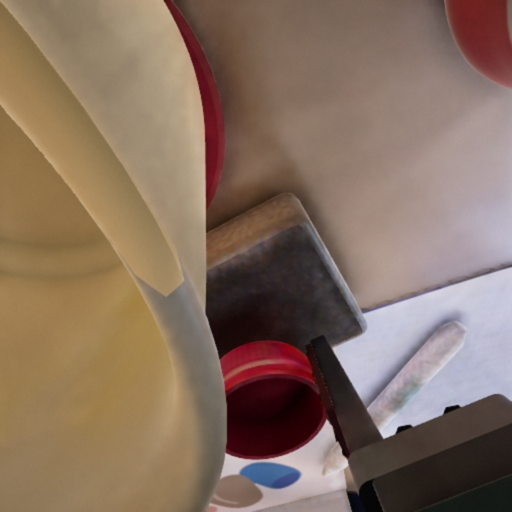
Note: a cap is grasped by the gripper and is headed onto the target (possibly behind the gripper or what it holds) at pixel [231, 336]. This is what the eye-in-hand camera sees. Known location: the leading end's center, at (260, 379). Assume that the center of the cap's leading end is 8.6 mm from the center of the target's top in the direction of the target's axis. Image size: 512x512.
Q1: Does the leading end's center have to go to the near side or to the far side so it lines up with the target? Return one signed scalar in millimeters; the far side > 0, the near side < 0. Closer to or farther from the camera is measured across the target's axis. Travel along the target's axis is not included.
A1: -16.3
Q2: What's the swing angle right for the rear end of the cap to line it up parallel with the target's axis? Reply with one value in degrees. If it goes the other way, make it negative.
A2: -1
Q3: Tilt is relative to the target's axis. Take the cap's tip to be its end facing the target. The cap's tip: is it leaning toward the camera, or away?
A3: away
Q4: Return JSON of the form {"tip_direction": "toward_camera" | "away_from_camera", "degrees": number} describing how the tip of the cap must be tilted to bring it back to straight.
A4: {"tip_direction": "toward_camera", "degrees": 9}
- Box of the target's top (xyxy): [69, 210, 370, 417]
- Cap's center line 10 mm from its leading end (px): (265, 401)
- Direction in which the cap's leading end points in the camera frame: [-0.14, -0.44, 0.89]
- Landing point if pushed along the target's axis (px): (257, 360)
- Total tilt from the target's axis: 9 degrees
